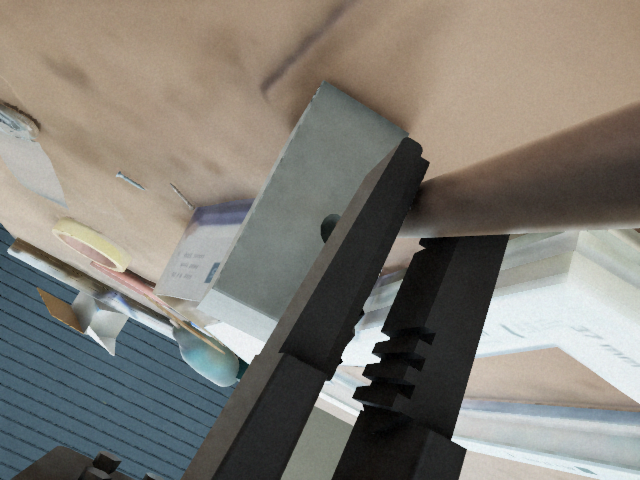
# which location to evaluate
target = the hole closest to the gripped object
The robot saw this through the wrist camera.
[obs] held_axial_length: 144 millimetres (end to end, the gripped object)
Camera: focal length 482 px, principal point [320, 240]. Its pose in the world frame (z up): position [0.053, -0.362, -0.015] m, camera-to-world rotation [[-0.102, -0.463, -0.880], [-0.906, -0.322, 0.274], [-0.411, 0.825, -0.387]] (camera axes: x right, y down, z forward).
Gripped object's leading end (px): [343, 227]
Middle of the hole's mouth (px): [337, 232]
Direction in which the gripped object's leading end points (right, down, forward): [-0.15, 0.02, 0.99]
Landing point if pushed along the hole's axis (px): [329, 237]
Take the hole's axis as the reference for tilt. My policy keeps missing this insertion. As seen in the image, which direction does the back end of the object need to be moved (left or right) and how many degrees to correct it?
Right, 10 degrees
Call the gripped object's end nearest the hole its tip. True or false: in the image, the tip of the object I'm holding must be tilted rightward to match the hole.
False
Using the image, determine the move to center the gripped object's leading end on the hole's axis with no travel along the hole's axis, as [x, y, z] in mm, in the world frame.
[-0.7, -1.4, -3.3]
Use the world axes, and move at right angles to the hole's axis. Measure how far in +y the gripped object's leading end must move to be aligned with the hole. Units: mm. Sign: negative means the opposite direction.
-1.4
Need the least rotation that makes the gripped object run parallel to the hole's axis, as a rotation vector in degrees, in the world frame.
[8, 16, -3]
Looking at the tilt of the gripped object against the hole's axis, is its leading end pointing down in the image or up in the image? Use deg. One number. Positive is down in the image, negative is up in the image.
-15
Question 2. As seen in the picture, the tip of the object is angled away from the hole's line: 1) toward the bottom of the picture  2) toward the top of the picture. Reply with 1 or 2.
2
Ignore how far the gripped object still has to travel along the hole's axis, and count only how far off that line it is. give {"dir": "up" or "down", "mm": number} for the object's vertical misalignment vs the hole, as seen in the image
{"dir": "down", "mm": 2.3}
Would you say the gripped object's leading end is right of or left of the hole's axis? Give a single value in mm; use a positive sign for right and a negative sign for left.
-2.8
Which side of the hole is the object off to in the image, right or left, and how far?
Left, 2.8 mm
